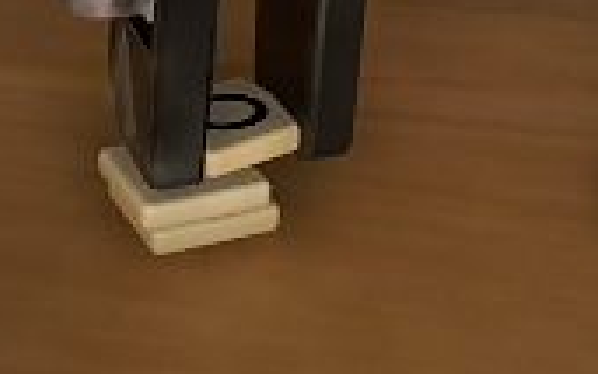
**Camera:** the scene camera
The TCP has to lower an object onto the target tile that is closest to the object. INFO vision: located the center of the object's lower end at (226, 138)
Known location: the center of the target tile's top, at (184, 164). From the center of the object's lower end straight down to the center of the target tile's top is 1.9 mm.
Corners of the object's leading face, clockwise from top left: (132, 131), (241, 97), (320, 145), (209, 183)
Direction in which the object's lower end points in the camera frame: [-0.06, 0.92, 0.38]
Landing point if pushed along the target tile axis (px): (226, 150)

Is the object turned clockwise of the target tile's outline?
No.

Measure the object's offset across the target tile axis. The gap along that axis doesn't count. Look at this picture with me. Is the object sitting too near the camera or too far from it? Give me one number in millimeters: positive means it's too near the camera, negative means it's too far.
-4.0 mm

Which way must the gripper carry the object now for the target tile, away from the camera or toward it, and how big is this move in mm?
Toward the camera, 4.0 mm.

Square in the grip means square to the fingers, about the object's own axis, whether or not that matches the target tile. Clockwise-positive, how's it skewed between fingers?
-16°

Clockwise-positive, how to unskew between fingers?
+16°

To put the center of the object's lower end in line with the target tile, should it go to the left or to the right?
Left

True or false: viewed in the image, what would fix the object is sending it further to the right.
False
